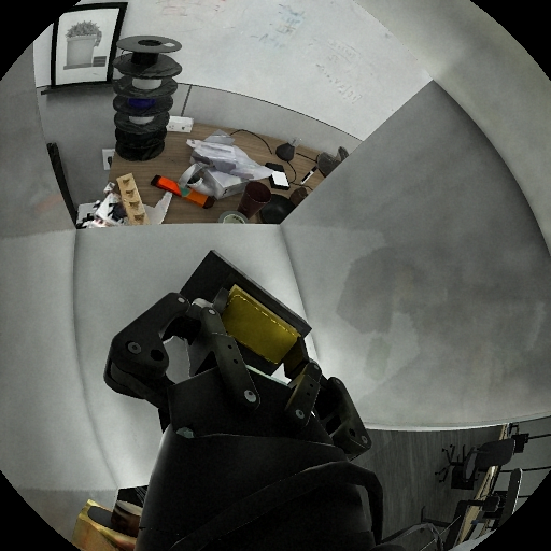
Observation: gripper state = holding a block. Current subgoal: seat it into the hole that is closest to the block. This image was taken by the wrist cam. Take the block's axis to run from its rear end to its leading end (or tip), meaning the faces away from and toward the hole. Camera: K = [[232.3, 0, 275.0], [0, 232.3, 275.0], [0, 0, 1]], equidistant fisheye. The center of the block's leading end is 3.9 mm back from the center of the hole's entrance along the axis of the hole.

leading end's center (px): (254, 322)
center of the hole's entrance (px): (253, 320)
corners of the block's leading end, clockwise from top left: (234, 284), (294, 328), (272, 356), (211, 314)
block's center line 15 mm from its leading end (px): (256, 328)
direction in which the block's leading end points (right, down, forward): [-0.20, -0.10, 0.97]
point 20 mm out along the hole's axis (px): (255, 328)
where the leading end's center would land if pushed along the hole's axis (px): (254, 320)
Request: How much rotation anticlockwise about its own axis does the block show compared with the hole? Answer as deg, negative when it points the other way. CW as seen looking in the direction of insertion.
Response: 0
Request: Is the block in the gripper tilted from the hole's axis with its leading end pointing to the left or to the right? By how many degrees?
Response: 4° left
